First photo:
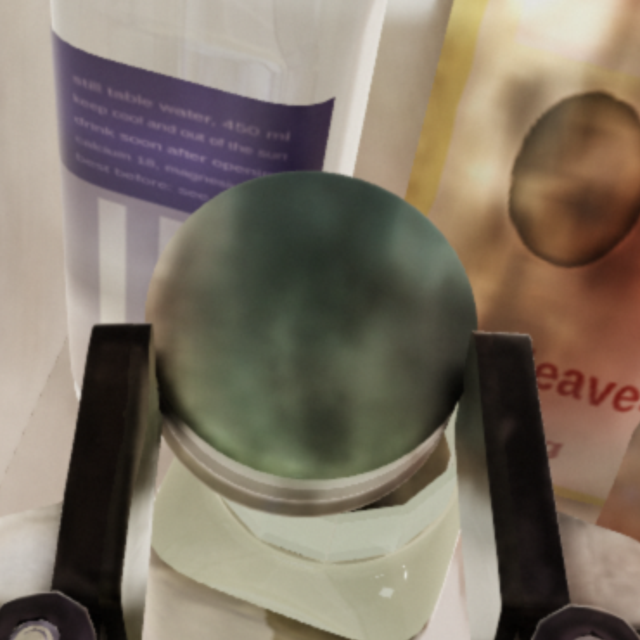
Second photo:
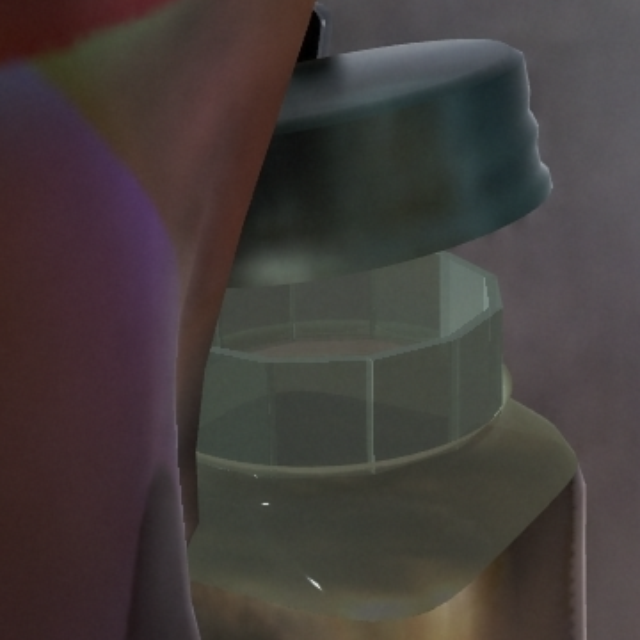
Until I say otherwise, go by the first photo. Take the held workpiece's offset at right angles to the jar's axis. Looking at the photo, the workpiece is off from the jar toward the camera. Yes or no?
No
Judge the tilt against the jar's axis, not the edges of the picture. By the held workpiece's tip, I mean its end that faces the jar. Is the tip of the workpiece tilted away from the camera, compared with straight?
Yes
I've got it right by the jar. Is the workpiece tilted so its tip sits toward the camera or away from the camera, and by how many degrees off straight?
Tip away from the camera, 11°
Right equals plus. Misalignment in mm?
-6.7 mm
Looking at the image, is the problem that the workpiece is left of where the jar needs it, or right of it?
It's left of it.
